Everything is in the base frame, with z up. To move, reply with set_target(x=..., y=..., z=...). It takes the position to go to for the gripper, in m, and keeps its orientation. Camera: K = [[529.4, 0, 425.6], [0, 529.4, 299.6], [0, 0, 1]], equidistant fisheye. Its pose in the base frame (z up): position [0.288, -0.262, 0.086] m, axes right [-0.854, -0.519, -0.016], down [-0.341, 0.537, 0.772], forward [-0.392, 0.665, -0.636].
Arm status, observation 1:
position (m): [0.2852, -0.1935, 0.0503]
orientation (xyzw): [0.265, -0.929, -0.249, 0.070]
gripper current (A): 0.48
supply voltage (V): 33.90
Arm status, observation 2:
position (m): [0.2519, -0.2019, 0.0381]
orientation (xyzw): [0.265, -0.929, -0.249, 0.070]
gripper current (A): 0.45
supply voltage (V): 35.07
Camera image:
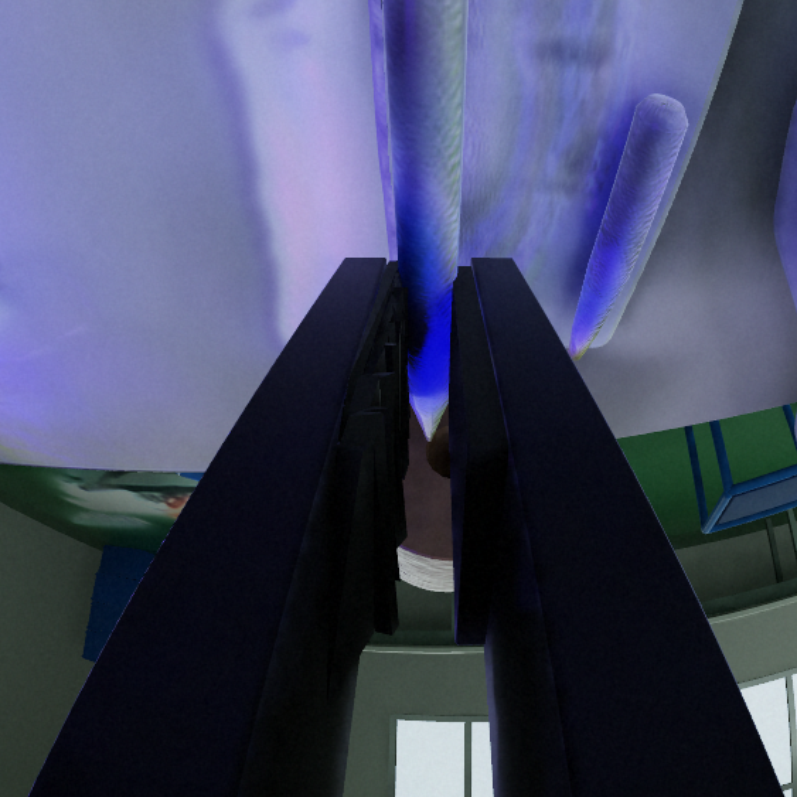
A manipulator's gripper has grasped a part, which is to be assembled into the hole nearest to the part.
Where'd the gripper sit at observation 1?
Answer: [0.2852, -0.1935, 0.0503]
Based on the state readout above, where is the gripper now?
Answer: [0.2519, -0.2019, 0.0381]
